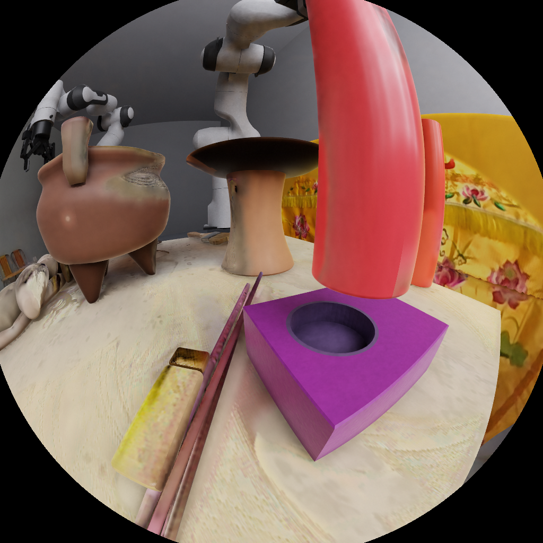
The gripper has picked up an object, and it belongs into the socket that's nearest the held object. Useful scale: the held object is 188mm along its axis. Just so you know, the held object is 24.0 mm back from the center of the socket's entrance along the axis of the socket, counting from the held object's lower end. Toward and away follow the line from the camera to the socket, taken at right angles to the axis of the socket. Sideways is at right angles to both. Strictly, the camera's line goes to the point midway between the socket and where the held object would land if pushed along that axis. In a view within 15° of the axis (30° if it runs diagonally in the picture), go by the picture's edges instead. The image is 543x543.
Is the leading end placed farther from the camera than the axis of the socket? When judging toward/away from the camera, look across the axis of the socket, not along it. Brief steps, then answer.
Leading end at (360, 278), socket at (333, 323)
Gap along the axis ≈ 24.0 mm
Pushed straight in, it lands at (349, 332)
Its miss has a component of 5.7 px closer to the camera
Scale that way ≈ 1.31 px/mm
Offset = 5.7 / 1.31 = 4.4 mm
So: no

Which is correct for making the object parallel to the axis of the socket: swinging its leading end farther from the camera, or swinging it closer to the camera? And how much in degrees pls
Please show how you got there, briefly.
Leading end at (360, 278)
50 mm back along its center line: (367, 139)
If it were straight, that would be at (368, 137)
The difference has a component of 1.0 px farther from the camera
At about 0.92 px/mm, that's 1.0 / 0.92 = 1.1 mm
Its top leans asin(1.1 / 50) = 1° that way, so its leading end points closer to the camera
So: 1° farther

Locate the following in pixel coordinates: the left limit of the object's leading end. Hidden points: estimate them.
(311, 271)

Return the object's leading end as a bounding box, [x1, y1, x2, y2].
[311, 263, 408, 301]

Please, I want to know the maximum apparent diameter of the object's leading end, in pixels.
99

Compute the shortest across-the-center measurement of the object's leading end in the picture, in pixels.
34

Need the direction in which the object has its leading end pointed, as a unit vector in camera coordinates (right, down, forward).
[-0.01, 0.95, 0.32]

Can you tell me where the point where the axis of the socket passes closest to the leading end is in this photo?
(340, 271)
